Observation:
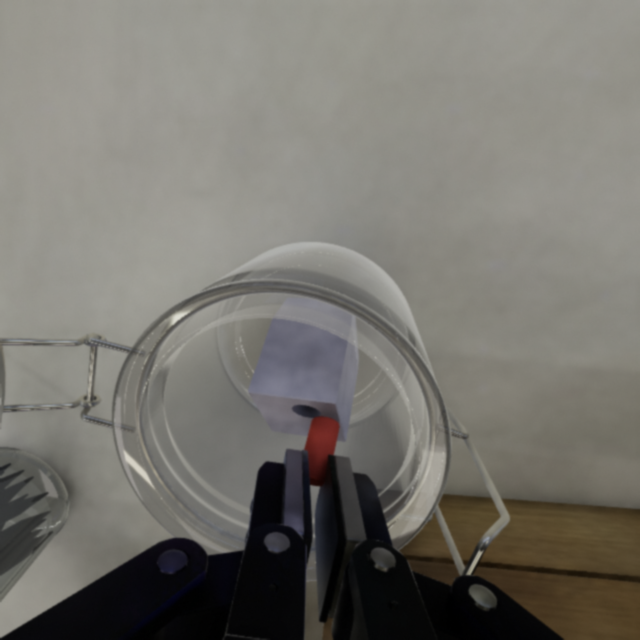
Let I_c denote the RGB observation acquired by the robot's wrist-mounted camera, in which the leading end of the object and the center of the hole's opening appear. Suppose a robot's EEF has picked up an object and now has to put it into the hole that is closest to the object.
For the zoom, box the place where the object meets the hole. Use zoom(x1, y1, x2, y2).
zoom(270, 380, 380, 490)
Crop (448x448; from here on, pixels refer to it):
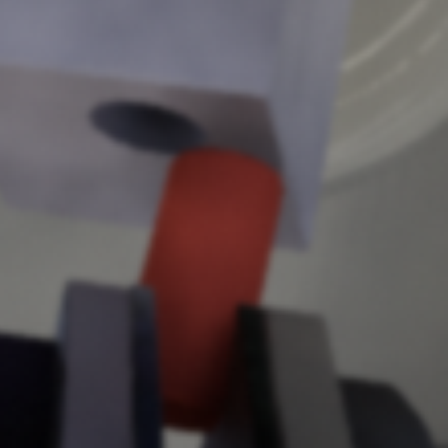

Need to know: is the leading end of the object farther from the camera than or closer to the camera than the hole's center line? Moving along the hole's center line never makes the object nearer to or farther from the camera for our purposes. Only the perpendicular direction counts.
Closer
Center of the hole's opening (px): (148, 128)
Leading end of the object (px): (228, 169)
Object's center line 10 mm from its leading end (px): (202, 291)
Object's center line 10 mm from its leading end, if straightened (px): (203, 291)
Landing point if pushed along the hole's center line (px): (234, 139)
